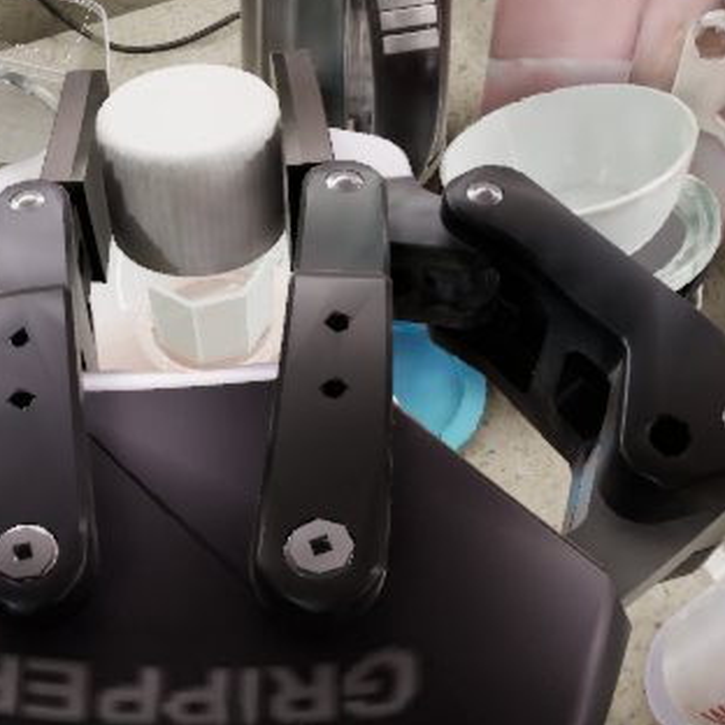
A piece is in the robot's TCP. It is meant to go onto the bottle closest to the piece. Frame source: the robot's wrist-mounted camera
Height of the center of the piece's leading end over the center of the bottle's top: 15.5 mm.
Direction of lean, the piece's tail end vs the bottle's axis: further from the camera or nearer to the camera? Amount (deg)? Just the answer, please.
further, 9°
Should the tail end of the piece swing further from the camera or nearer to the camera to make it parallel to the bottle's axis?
nearer
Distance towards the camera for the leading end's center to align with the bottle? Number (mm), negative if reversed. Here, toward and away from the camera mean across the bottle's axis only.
-4.8
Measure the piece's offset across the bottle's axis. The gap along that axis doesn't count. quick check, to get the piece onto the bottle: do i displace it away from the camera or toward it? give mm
away from the camera, 4.8 mm
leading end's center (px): [199, 218]
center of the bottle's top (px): [204, 252]
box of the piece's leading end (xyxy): [111, 167, 288, 278]
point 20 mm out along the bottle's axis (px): [196, 182]
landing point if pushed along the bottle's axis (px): [205, 271]
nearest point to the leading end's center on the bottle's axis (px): [198, 199]
